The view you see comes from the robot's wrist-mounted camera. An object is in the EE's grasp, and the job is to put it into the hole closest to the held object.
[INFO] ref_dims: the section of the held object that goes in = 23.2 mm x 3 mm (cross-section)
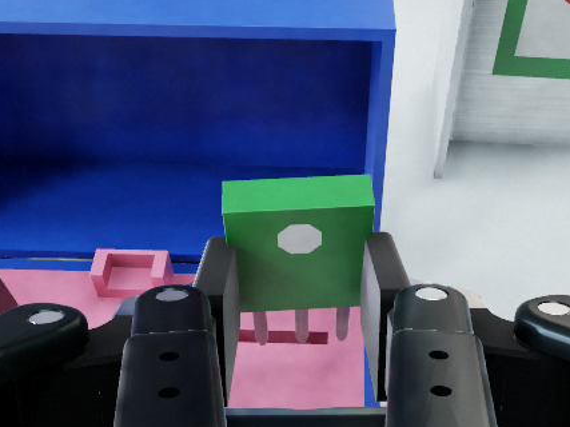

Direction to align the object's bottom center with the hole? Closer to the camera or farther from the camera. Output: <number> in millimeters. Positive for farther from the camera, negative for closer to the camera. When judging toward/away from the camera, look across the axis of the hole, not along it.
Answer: 7
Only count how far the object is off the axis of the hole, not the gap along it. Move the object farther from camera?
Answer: Yes
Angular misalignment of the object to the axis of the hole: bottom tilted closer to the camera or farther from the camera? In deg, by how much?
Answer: 0 degrees
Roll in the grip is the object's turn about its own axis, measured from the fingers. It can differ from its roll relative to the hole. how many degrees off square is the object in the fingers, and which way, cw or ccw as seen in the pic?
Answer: 3° ccw
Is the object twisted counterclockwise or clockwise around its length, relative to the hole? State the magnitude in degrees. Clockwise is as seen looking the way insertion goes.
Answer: 6 degrees counterclockwise
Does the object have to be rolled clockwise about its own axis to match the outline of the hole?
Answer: Yes
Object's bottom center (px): (302, 341)
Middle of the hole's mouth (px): (281, 337)
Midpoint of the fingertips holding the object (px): (300, 275)
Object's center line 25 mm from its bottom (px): (300, 281)
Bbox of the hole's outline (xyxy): [235, 329, 328, 344]
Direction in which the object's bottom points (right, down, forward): [0.00, 0.62, 0.78]
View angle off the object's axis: 33 degrees
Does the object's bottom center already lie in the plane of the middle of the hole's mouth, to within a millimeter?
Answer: No
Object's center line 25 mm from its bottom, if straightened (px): (300, 282)
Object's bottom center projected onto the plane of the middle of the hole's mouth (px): (302, 358)
